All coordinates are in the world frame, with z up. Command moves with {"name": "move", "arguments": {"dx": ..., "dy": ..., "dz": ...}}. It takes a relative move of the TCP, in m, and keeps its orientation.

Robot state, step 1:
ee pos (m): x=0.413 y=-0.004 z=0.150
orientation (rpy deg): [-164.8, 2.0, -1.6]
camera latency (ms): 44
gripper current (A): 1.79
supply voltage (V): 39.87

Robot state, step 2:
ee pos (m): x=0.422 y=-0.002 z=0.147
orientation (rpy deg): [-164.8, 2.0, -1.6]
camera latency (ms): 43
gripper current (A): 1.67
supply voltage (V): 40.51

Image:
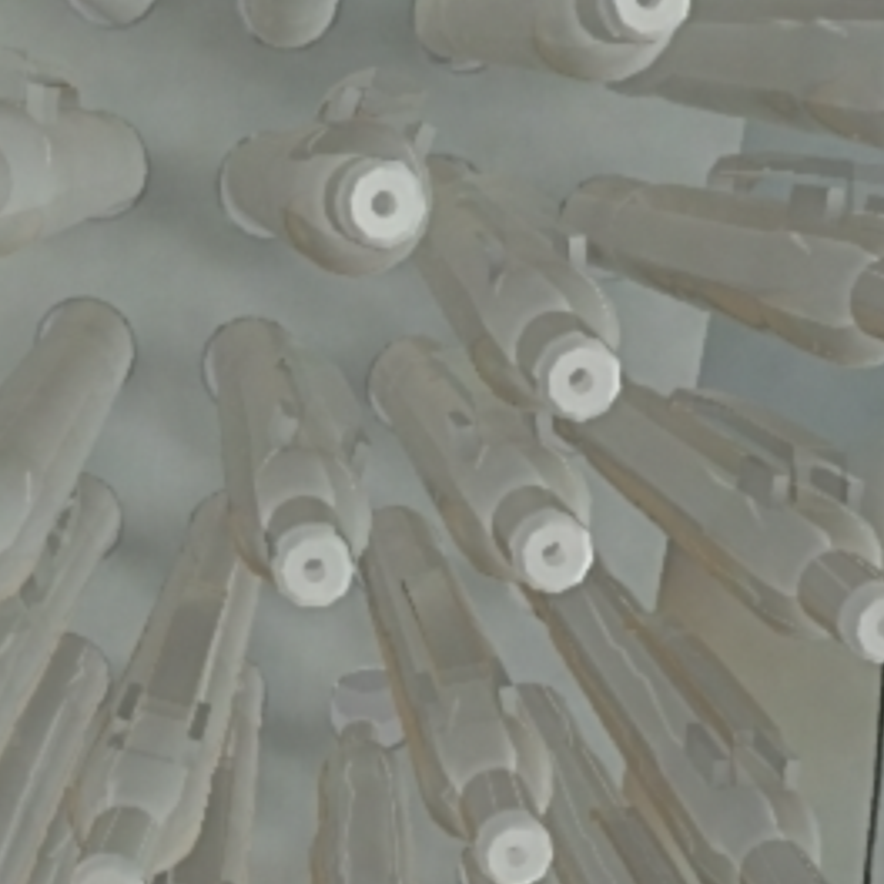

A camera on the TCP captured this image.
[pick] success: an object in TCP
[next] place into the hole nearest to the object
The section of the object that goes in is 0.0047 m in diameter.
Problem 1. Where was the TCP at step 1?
x=0.413 y=-0.004 z=0.150
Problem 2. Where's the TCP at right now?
x=0.422 y=-0.002 z=0.147
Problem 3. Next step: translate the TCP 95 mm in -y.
{"name": "move", "arguments": {"dx": 0.000, "dy": -0.095, "dz": 0.000}}
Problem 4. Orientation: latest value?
[-164.8, 2.0, -1.6]
